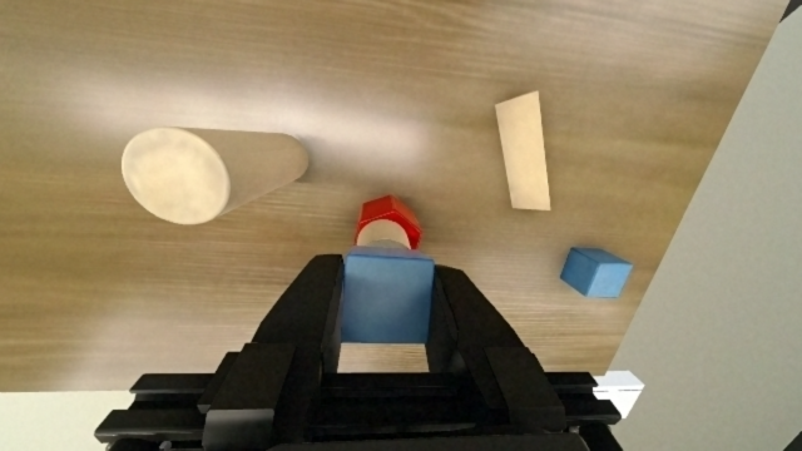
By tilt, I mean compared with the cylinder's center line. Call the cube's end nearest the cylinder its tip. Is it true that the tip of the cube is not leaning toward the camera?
Yes
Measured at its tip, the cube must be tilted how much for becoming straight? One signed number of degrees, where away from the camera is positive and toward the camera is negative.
-19°
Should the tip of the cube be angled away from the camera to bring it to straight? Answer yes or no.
no
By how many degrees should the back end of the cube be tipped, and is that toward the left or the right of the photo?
2°, toward the left.
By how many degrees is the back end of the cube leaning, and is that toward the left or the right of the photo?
2°, toward the right.
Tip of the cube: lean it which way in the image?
Right
